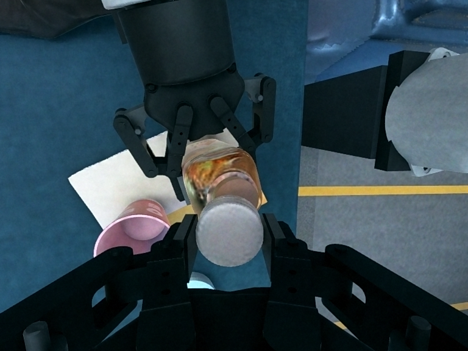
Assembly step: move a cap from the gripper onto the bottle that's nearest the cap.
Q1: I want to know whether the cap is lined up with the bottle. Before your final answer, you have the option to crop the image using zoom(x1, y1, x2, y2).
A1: zoom(170, 140, 290, 260)
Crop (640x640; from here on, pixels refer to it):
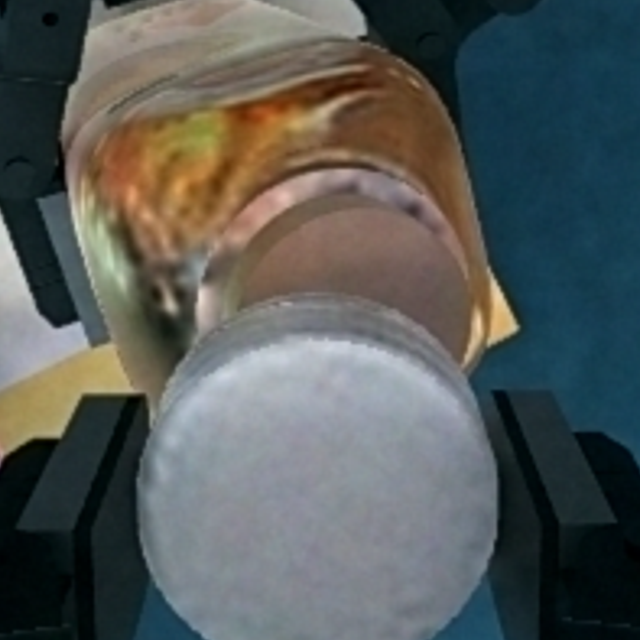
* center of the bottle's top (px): (356, 331)
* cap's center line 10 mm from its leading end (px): (318, 486)
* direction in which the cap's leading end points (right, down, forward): [-0.02, -0.20, 0.98]
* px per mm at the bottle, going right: 7.5
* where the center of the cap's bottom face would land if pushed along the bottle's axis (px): (288, 398)
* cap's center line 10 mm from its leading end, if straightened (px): (337, 486)
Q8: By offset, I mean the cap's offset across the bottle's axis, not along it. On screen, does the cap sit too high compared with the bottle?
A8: No
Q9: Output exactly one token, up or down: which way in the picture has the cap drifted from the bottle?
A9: down
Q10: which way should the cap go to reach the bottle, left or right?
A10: right
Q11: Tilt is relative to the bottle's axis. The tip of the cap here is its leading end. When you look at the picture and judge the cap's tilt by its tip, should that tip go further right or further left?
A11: The tip should go further left.
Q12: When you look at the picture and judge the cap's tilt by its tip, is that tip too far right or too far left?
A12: The tip is too far right.
